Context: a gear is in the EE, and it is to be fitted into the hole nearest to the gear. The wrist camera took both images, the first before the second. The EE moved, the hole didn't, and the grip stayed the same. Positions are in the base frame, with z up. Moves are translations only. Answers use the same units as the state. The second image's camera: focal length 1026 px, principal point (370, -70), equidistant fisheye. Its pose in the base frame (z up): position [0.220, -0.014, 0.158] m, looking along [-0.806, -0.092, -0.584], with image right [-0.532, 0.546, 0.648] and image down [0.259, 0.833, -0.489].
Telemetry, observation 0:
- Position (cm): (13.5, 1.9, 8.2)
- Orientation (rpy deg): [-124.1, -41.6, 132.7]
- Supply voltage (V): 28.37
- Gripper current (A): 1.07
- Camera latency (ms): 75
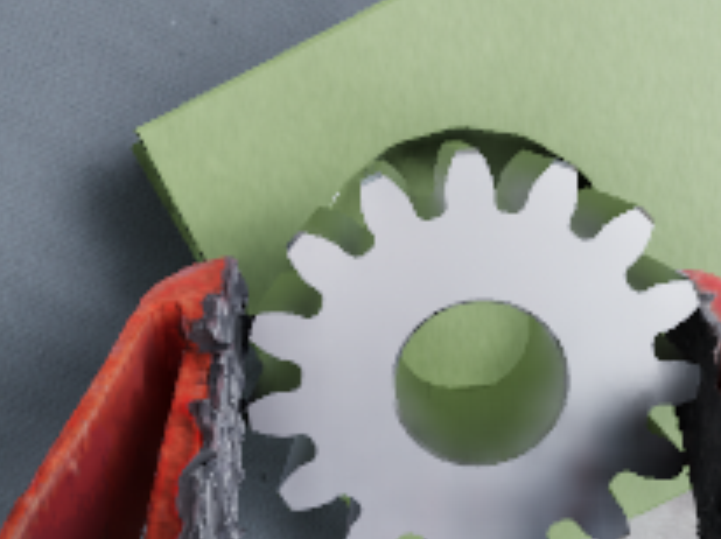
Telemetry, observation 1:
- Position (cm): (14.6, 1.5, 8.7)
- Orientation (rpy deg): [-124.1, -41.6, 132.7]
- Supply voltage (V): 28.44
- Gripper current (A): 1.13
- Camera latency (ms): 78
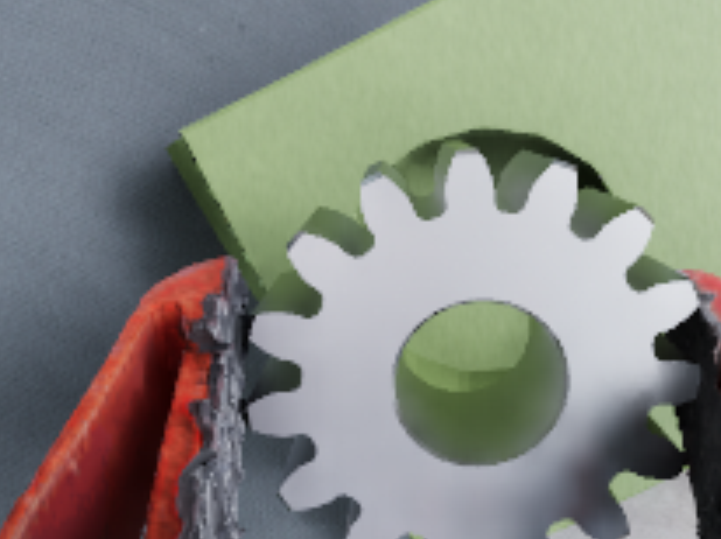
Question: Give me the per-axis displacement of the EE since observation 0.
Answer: (1.1, -0.4, 0.5)

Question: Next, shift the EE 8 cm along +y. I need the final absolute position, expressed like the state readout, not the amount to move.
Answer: (14.6, 9.5, 8.7)

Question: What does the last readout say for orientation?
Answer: [-124.1, -41.6, 132.7]
